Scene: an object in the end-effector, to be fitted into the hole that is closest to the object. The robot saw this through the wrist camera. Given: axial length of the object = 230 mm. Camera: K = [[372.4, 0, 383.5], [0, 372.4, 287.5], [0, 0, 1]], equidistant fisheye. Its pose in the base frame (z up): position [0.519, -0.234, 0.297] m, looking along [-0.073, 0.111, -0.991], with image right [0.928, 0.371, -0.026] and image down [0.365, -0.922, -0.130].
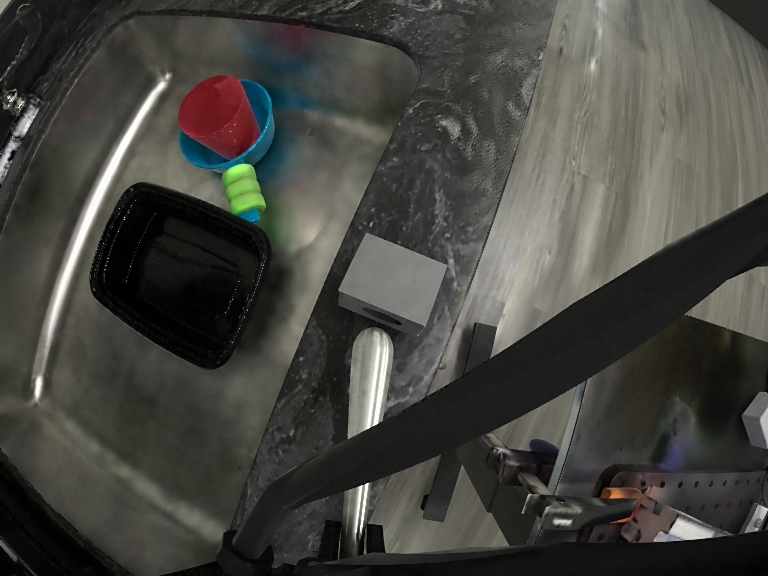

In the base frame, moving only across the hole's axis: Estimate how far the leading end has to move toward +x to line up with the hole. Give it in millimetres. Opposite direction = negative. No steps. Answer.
0.6
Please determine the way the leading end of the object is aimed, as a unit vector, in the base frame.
[-0.27, 0.87, -0.41]
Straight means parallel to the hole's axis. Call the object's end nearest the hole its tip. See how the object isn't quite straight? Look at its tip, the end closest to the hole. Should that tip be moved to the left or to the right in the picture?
Right
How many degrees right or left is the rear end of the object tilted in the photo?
15° right.
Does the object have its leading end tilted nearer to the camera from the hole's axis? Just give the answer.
no
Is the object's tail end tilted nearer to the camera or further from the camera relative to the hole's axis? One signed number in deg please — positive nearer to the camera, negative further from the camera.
10
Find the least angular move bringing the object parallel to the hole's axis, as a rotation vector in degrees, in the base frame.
[9, -4, -15]
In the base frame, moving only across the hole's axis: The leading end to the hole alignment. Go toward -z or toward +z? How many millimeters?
-z, 2.1 mm
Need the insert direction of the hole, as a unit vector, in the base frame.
[0.00, 0.96, -0.28]
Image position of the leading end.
(375, 327)
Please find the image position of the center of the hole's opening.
(381, 316)
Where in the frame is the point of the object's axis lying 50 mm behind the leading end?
(365, 424)
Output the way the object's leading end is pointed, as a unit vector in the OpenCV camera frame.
[0.09, -0.85, 0.52]
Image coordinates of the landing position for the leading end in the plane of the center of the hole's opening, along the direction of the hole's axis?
(381, 314)
